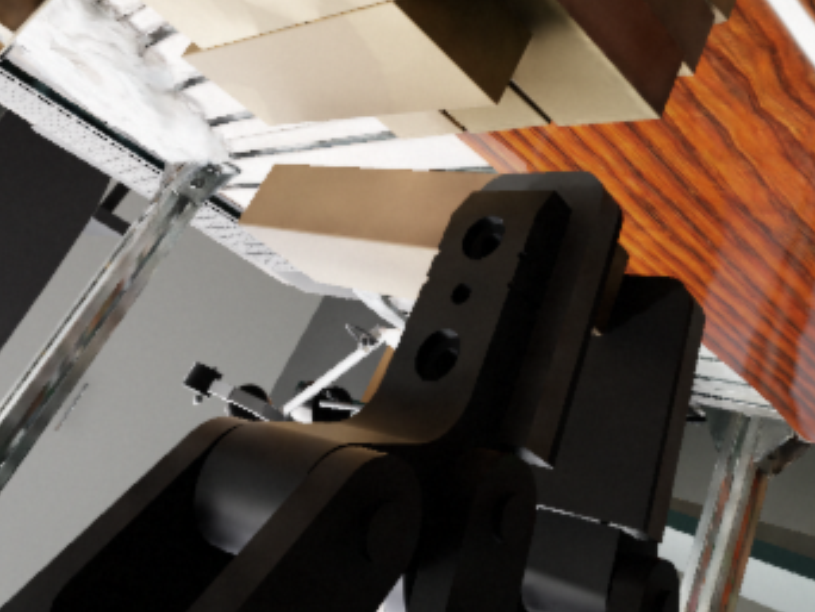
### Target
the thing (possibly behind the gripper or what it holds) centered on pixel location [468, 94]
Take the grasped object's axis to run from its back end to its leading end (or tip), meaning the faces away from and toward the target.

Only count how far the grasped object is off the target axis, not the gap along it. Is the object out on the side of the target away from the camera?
Yes
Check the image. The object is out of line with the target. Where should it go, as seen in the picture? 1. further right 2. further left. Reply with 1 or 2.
2
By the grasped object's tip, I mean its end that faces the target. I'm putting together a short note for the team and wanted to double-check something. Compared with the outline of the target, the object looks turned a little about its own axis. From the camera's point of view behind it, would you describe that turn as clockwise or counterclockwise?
Clockwise
